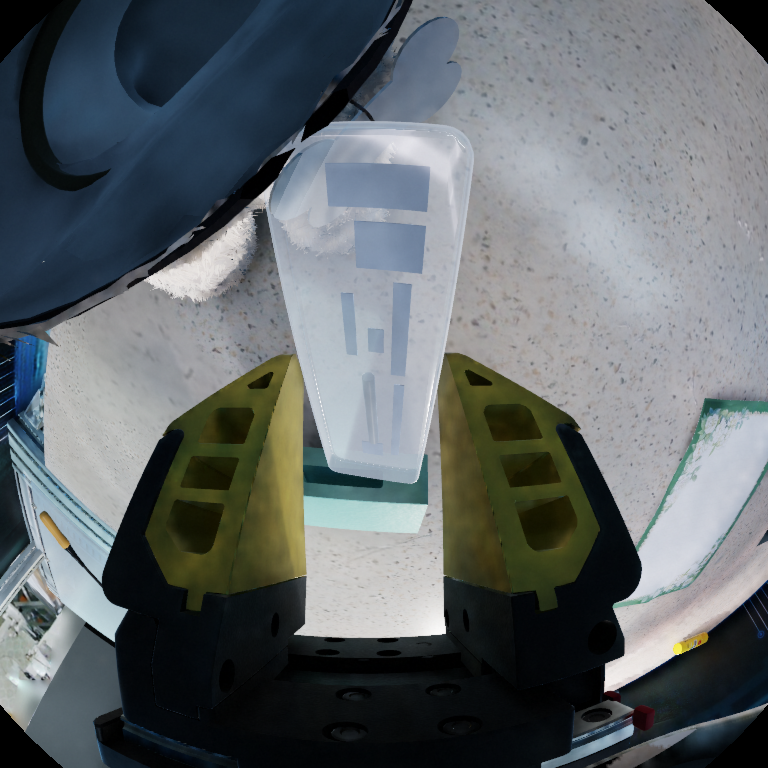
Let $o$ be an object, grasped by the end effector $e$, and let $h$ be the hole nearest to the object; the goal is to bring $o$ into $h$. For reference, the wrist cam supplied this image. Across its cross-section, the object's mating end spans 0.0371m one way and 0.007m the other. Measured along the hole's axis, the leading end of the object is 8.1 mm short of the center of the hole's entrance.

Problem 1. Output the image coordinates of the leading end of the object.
(374, 472)
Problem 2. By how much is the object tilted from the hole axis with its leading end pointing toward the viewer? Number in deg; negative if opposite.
-1
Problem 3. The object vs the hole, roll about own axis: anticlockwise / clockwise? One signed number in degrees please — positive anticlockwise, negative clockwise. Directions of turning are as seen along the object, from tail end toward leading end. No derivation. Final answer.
-6
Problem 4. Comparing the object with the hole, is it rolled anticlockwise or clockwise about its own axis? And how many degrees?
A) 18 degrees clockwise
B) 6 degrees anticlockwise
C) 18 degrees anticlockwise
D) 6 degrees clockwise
D
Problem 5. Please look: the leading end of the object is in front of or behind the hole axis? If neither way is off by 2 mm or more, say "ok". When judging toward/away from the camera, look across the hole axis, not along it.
in front
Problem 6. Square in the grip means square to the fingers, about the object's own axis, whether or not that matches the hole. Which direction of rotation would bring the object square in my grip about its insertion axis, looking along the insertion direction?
Counterclockwise
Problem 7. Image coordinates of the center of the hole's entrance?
(339, 476)
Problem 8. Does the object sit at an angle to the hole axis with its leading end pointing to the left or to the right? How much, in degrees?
1 degree right
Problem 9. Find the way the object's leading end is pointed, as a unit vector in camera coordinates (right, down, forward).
[0.00, 0.64, 0.77]
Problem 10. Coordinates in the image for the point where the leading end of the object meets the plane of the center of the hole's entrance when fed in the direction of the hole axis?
(374, 480)
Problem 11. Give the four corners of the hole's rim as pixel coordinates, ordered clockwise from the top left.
(299, 464), (384, 470), (383, 488), (295, 481)
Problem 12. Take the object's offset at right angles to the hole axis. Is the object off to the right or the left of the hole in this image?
The right
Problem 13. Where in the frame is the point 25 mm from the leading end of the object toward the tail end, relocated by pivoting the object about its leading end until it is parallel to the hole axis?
(373, 441)
